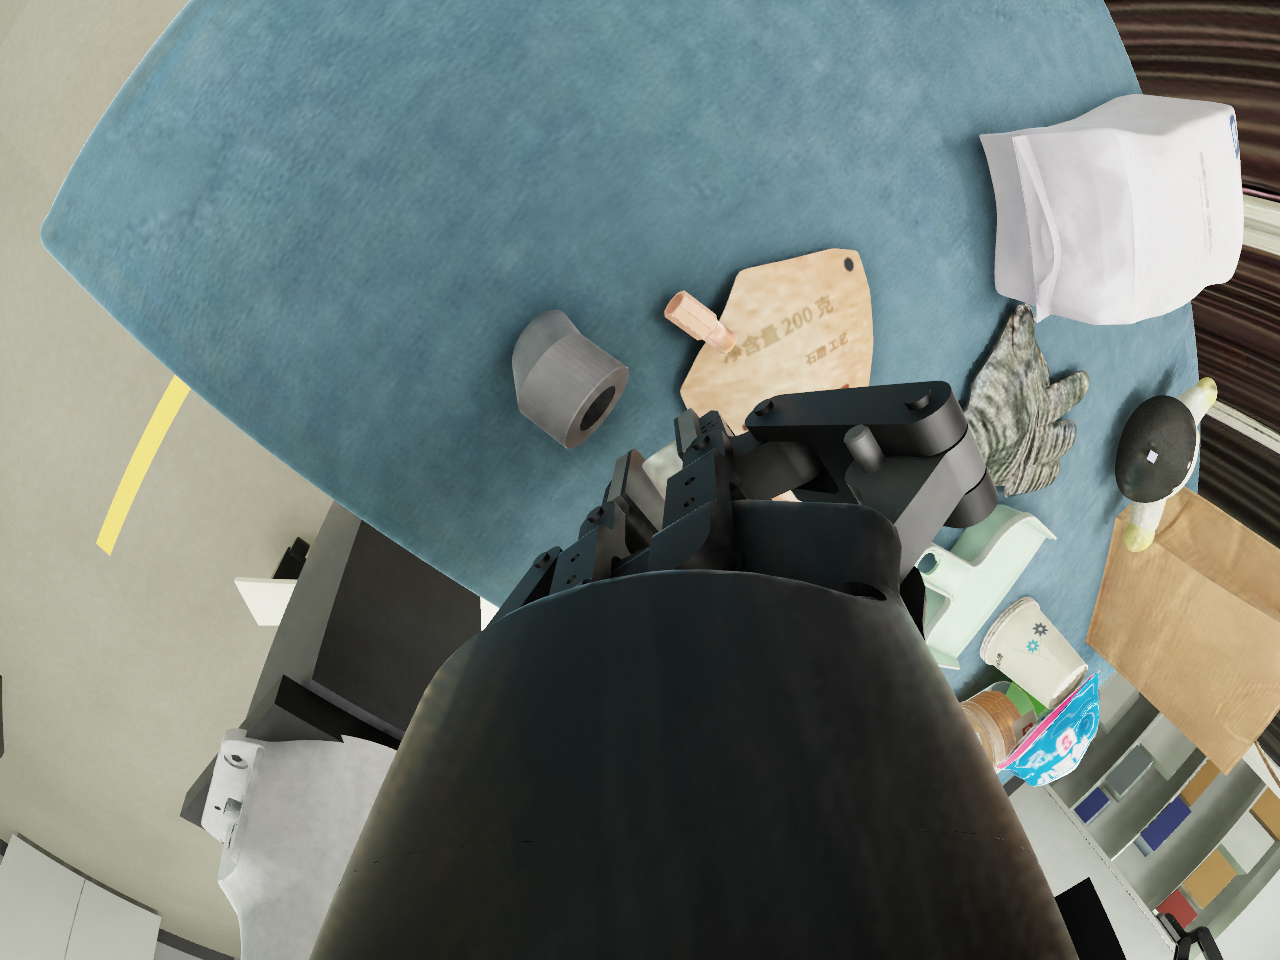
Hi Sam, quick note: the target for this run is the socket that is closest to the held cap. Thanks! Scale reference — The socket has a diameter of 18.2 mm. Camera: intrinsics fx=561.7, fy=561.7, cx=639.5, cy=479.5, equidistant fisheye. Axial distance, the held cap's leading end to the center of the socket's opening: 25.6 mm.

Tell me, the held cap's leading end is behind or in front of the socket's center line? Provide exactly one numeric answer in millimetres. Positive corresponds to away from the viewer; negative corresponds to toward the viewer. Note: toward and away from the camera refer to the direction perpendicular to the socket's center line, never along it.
0.3
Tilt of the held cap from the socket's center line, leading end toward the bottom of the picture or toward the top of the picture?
up
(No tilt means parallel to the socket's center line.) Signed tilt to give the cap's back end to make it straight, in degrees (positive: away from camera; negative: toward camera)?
-3.8°
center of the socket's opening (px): x=597, y=408
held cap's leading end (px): x=663, y=450
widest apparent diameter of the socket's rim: 55 px
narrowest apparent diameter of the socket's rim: 15 px
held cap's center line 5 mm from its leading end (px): x=671, y=462
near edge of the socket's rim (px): x=591, y=404
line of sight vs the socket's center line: 74.4°
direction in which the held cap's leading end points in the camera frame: [-0.55, -0.83, 0.05]
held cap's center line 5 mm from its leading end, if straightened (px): x=675, y=459
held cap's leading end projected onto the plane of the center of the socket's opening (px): x=601, y=403
